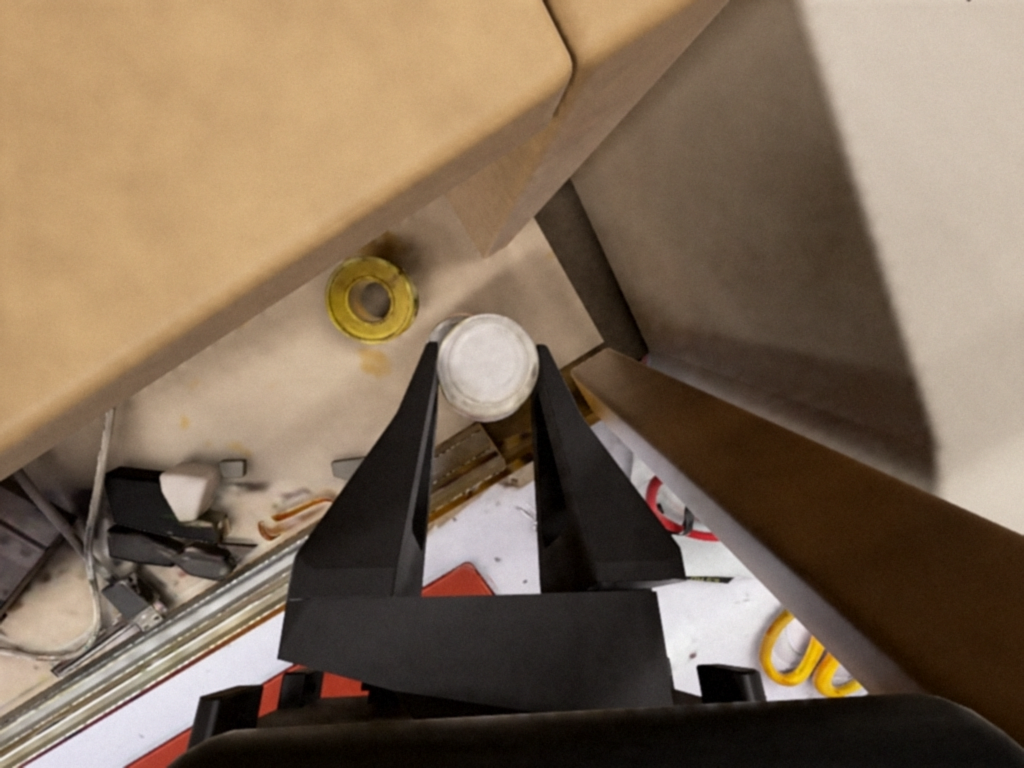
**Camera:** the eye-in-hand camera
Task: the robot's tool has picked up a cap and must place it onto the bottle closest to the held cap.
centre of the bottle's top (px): [461, 358]
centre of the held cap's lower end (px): [486, 372]
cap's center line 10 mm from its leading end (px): [488, 366]
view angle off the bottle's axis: 9.1°
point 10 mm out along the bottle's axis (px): [461, 362]

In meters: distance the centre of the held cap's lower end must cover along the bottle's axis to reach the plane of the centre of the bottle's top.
Can't tell exactly from nearly end-on: roughly 0.0020 to 0.0190 m. A look from the side would help.
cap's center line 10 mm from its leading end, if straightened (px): [487, 378]
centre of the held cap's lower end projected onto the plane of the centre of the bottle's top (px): [485, 368]
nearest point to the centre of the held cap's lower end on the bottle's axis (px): [461, 361]

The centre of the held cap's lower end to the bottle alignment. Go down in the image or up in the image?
up

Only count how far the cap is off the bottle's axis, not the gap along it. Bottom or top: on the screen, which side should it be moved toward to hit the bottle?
top

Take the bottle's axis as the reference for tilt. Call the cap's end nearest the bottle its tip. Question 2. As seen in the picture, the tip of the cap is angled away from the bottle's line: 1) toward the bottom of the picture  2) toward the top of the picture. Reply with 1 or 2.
1

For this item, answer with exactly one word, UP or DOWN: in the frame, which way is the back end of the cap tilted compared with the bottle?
UP

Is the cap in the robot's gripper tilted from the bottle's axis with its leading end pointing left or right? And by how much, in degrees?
1.5° left
